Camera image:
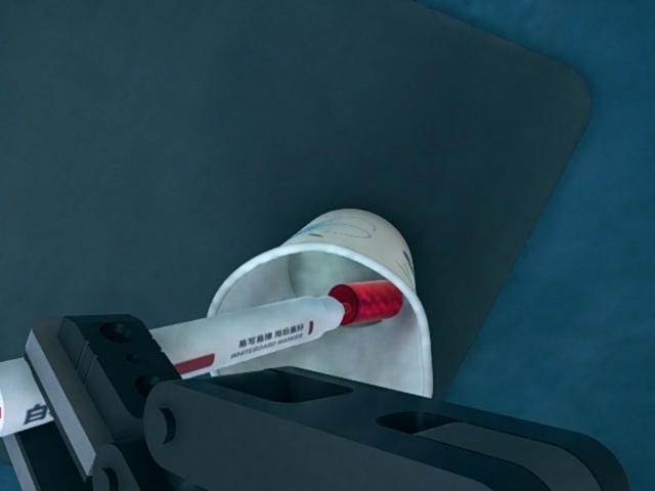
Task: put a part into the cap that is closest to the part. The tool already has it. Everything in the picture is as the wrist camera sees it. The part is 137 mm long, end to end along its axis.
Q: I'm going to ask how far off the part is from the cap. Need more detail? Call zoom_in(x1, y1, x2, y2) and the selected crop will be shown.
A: zoom_in(280, 220, 420, 360)
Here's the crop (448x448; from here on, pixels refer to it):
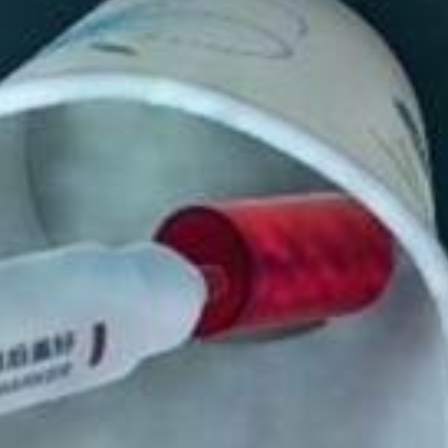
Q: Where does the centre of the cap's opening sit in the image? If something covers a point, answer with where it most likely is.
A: (198, 271)
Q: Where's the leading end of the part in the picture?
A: (217, 280)
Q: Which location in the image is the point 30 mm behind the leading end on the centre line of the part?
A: (61, 320)
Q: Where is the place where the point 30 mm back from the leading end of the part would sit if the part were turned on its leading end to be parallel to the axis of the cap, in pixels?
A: (40, 303)
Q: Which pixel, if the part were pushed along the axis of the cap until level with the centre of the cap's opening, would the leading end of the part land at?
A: (239, 277)
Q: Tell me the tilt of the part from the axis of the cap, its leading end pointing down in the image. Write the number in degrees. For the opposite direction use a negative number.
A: -4
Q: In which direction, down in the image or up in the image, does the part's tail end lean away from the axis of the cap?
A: down
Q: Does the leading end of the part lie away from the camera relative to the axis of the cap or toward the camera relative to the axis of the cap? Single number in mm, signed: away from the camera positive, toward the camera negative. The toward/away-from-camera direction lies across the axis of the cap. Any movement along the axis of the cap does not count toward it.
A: -5.9
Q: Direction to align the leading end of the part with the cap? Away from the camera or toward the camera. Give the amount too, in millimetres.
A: away, 5.9 mm
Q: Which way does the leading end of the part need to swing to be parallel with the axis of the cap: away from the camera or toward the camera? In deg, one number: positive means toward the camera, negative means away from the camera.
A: 4
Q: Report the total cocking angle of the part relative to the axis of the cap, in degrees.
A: 6 degrees
